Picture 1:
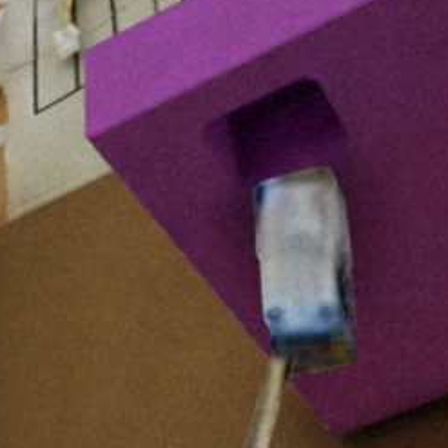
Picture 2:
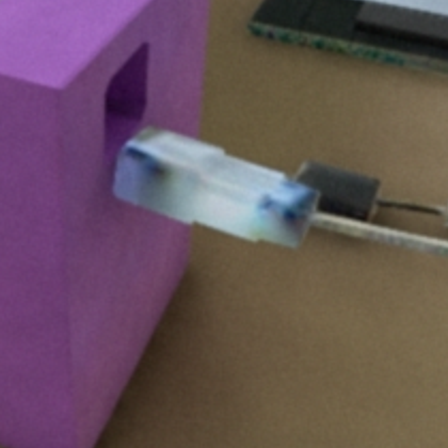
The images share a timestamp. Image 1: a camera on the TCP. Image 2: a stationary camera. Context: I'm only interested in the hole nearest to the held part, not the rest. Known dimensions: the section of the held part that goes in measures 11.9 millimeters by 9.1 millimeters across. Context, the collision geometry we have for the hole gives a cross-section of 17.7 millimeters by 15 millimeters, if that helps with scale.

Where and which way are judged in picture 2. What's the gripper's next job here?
Swing the held part's back end 3.8° up in the image, pivoting on its leading end. Roll it 7.2° counterclockwise, as seen from its back end. Shift the held part 0.0086 m up in the image and 0.0043 m closer to the camera. Then guide it straight in.

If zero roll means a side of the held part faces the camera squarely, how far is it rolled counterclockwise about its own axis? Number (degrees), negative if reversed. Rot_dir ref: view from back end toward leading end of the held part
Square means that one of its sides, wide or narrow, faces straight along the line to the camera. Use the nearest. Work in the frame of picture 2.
30.8
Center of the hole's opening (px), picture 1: (276, 137)
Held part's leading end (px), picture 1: (298, 190)
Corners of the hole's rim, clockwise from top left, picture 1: (194, 128), (311, 72), (356, 146), (244, 196)
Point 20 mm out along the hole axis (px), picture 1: (296, 238)
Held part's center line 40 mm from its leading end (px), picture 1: (329, 427)
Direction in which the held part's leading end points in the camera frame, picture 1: [-0.04, -0.75, 0.66]
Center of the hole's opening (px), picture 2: (127, 101)
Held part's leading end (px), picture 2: (130, 159)
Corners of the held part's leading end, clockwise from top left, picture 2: (117, 148), (148, 121), (141, 169), (111, 199)
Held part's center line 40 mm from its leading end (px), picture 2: (380, 234)
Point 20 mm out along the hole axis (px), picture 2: (254, 130)
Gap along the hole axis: 0.0013 m
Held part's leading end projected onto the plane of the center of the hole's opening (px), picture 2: (122, 157)
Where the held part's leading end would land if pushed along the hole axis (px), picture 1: (297, 184)

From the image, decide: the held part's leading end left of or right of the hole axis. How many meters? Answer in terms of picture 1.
Right, 0.0015 m

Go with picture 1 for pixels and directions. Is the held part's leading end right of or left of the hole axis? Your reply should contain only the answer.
Right
